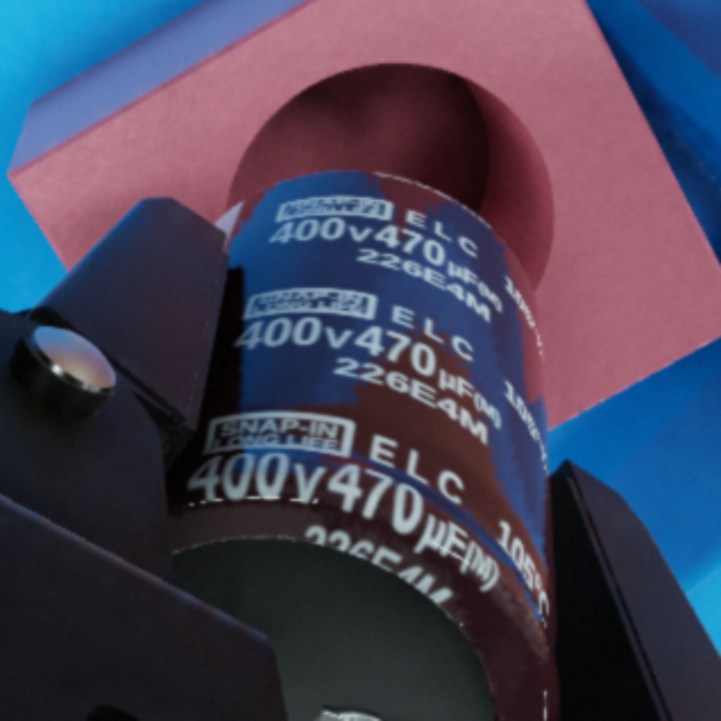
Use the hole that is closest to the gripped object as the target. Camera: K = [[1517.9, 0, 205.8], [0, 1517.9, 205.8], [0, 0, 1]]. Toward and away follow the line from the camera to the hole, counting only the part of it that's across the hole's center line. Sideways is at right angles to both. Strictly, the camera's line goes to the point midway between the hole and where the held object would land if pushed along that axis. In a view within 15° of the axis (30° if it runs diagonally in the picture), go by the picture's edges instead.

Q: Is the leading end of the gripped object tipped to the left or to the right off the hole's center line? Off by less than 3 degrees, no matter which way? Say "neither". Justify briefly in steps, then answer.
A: Leading end at [355, 336]
30 mm back along its center line: [315, 545]
If it were straight, that would be at [420, 482]
The difference has a component of 124.2 px to the left
At about 14.79 px/mm, that's 124.2 / 14.79 = 8.4 mm
Its rear end leans asin(8.4 / 30) = 16° that way, so its leading end points to the right
Answer: Right

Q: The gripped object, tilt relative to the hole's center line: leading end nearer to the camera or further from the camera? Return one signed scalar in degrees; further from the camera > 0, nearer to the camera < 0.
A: -2

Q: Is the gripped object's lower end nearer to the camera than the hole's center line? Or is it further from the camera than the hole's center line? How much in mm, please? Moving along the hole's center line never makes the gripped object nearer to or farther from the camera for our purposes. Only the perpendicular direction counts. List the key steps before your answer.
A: Leading end at [355, 336], hole at [390, 227]
Gap along the axis ≈ 19.5 mm
Pushed straight in, it lands at [325, 271]
Its miss has a component of 7.8 px further from the camera
Scale that way ≈ 9.73 px/mm
Offset = 7.8 / 9.73 = 0.8 mm
Answer: 0.8 mm further
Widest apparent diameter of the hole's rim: 334 px
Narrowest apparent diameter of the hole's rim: 315 px
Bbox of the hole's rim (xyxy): [224, 62, 554, 383]
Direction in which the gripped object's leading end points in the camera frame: [0.18, -0.40, 0.90]
